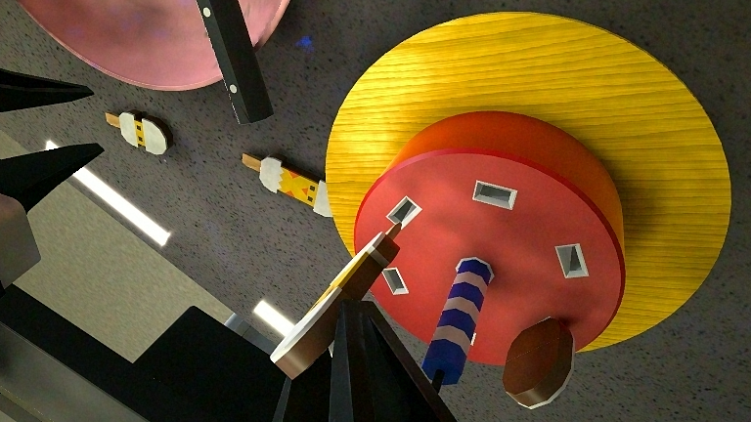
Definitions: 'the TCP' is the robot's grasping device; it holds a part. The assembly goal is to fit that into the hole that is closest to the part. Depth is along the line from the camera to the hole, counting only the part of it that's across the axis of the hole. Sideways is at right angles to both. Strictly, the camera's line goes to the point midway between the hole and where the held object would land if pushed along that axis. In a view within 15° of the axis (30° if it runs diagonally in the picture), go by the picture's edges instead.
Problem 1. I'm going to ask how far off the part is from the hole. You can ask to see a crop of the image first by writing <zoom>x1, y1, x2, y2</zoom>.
<zoom>320, 180, 460, 320</zoom>
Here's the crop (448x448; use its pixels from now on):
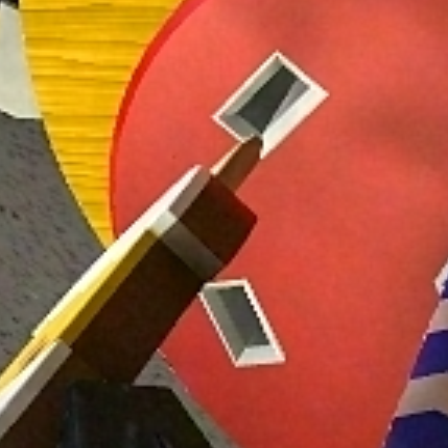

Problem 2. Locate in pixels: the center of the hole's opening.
[269, 106]

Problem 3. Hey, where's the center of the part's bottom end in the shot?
[241, 155]

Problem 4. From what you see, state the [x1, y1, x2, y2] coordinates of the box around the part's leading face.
[216, 131, 266, 177]

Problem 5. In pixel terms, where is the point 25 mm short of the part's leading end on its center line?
[146, 274]

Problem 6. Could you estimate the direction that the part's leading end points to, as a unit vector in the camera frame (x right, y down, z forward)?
[0.42, -0.46, 0.78]

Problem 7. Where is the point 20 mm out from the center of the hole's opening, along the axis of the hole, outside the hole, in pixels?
[209, 200]

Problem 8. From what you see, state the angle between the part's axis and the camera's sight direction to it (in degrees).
38°

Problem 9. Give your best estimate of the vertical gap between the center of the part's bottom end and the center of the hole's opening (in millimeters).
10.8 mm

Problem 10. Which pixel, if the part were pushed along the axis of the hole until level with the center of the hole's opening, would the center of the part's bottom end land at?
[272, 106]

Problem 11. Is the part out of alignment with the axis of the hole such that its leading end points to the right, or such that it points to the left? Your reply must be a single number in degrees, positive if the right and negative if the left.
+4

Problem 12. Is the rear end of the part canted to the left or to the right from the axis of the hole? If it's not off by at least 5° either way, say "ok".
ok

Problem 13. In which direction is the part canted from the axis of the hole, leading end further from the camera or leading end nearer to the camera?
Further

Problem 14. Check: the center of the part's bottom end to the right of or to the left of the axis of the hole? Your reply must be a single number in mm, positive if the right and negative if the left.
+0.3

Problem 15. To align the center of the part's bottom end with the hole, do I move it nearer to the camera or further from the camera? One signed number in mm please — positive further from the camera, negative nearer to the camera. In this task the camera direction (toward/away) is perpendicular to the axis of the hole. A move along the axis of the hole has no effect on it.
+0.2

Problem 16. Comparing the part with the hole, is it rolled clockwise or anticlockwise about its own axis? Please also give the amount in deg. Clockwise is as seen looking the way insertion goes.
Clockwise, 2°
